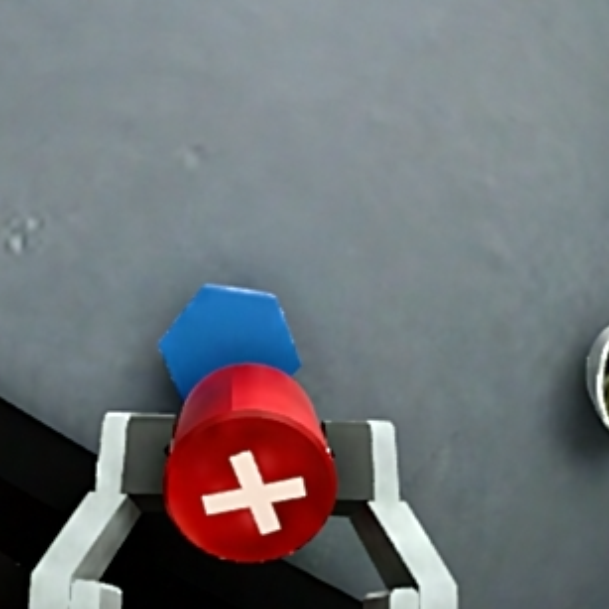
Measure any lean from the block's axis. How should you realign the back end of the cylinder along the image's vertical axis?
Tilt it up
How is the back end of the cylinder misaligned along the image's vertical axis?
Tilted down
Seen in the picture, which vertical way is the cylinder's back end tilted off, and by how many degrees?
Down, 5°
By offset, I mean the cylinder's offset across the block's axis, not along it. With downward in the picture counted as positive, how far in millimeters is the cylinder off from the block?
+16.6 mm
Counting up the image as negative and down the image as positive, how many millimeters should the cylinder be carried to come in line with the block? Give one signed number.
-16.6 mm
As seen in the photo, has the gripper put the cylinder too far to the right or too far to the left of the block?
It has put it too far to the right.
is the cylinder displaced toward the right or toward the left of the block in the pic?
toward the right
